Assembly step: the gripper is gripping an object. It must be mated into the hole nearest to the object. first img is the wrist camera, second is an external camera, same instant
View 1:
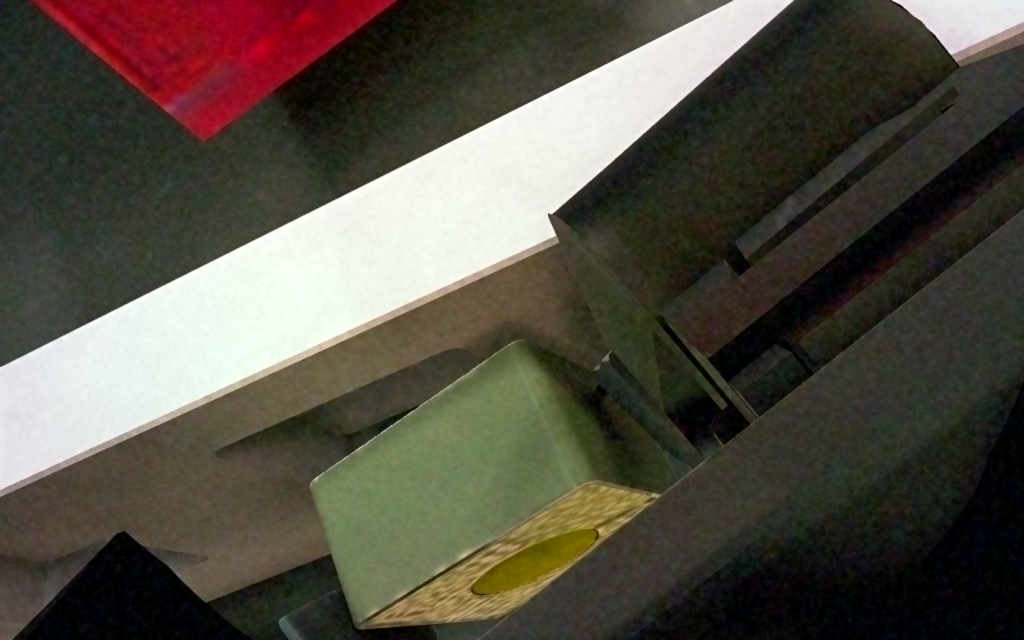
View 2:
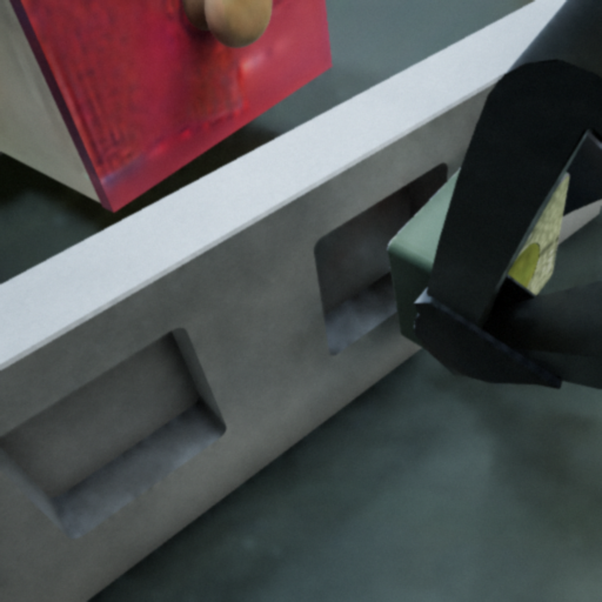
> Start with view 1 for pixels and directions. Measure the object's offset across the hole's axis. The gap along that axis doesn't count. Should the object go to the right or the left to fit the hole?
It should go to the left.

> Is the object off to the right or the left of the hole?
It's off to the right.

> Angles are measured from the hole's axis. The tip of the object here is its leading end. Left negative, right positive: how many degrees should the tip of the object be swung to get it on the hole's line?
8°

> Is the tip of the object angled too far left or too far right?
Too far left

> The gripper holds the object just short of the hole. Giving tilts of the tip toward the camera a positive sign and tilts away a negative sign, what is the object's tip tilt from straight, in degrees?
-2°

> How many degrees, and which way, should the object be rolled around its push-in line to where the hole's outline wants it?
8° clockwise.

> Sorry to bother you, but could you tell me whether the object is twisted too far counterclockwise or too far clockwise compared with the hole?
Counterclockwise

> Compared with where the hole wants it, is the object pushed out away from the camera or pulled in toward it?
Pulled in
